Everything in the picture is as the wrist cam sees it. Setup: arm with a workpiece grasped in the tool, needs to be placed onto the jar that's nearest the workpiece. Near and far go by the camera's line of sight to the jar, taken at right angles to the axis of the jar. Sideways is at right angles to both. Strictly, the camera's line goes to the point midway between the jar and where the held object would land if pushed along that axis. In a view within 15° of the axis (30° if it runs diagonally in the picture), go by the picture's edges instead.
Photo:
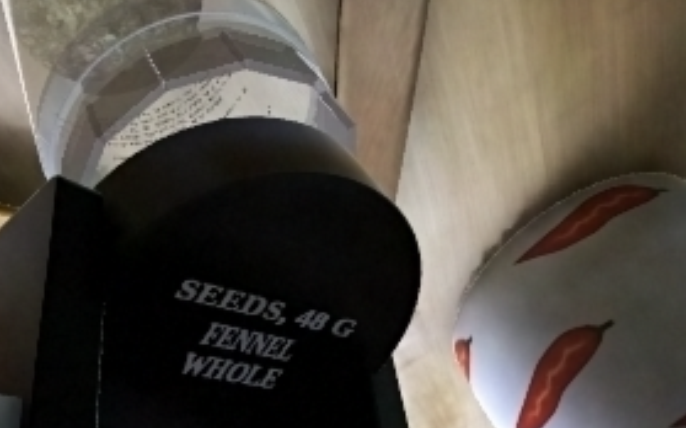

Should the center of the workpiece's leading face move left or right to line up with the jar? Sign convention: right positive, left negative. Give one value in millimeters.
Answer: 4.7

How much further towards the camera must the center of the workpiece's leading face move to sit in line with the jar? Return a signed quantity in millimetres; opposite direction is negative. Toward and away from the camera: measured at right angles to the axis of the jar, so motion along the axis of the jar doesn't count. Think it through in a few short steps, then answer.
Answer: Leading end at (220,267), jar at (222,196)
Gap along the axis ≈ 4.6 mm
Pushed straight on, it lands at (210,245)
Its miss has a component of 38.3 px away from the camera
Scale that way ≈ 5.1 px/mm
Offset = 38.3 / 5.1 = 7.5 mm
Answer: 7.5

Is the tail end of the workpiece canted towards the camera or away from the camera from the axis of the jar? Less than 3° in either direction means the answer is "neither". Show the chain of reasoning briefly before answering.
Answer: If it were straight, the workpiece would be seen about 48° from end-on
It's seen about 44° from end-on
Its tail end leans 48 - 44 = 4° towards the camera, so its leading end points away from the camera
Answer: towards

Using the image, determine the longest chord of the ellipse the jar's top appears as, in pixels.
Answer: 299 px

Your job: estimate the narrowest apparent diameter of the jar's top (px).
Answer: 220 px

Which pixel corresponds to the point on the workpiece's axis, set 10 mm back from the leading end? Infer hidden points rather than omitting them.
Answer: (245,316)

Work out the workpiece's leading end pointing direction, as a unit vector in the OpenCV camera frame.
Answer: [-0.29, -0.51, 0.81]

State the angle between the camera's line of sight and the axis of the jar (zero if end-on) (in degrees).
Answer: 43°

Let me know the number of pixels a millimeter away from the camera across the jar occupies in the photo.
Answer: 5.4

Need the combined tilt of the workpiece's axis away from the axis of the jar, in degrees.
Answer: 4°
